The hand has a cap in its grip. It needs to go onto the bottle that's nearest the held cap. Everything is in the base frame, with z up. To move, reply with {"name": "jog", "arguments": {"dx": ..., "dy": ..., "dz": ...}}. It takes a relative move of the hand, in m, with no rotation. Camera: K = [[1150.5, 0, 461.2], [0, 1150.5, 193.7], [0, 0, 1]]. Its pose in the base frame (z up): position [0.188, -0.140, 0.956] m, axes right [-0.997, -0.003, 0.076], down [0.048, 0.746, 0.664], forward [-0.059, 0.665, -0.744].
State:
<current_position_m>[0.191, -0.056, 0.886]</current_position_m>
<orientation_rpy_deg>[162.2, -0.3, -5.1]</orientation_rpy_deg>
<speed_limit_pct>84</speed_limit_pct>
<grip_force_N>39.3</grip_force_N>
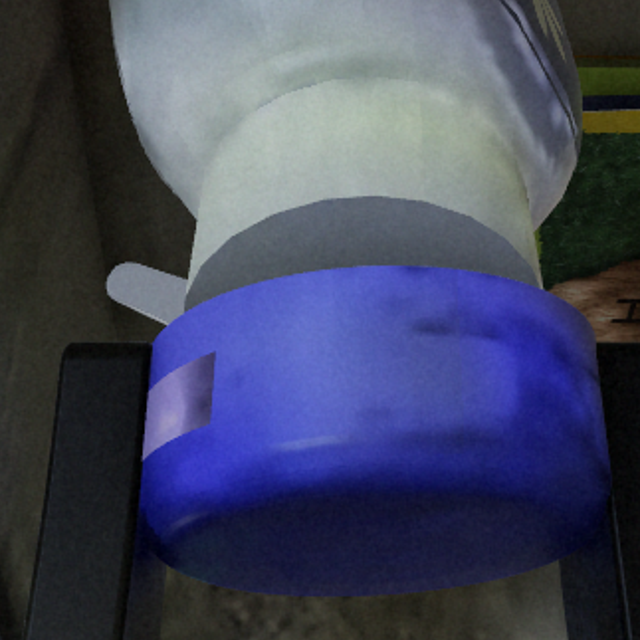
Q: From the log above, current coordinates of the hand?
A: [0.191, -0.056, 0.886]

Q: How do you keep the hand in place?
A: {"name": "jog", "arguments": {"dx": 0.000, "dy": 0.000, "dz": 0.000}}
